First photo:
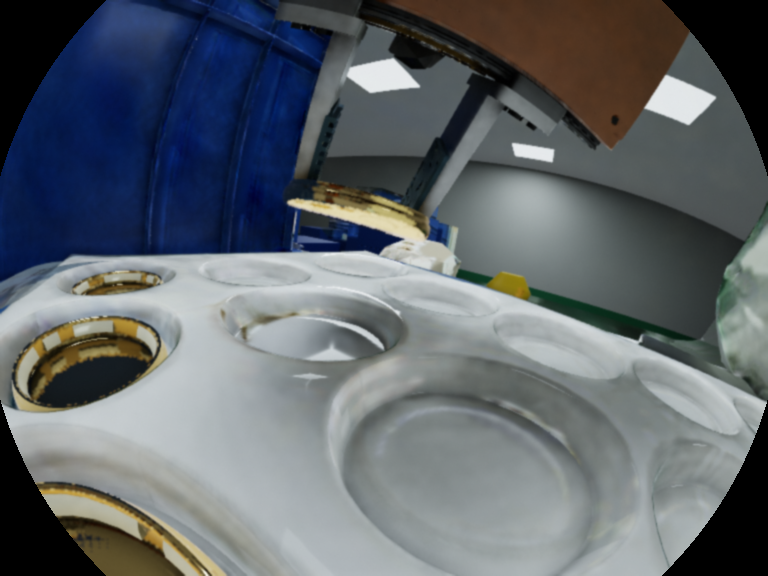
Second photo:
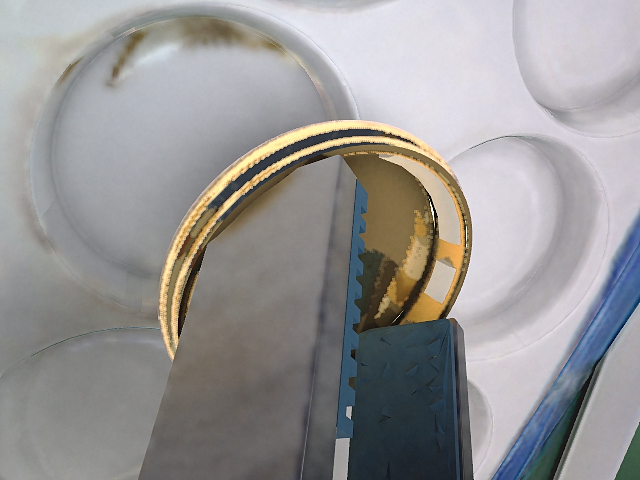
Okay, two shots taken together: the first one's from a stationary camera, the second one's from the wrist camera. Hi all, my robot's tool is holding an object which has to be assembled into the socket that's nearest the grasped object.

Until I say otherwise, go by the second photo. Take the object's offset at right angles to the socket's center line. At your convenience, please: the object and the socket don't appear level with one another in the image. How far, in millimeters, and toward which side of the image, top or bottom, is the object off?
Toward the bottom, 7.2 mm

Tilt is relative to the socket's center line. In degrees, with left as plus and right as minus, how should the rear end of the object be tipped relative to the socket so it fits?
+5°

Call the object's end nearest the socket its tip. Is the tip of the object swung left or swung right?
It's swung left.

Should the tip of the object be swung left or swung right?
It should be swung right.

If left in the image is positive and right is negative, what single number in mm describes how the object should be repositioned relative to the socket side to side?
+12.6 mm

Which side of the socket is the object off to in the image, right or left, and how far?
Right, 12.6 mm

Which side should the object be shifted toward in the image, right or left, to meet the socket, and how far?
Left, 12.6 mm

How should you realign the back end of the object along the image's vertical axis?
Tilt it up

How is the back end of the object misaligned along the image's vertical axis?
Tilted down

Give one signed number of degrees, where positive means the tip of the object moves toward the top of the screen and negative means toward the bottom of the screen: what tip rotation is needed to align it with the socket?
-6
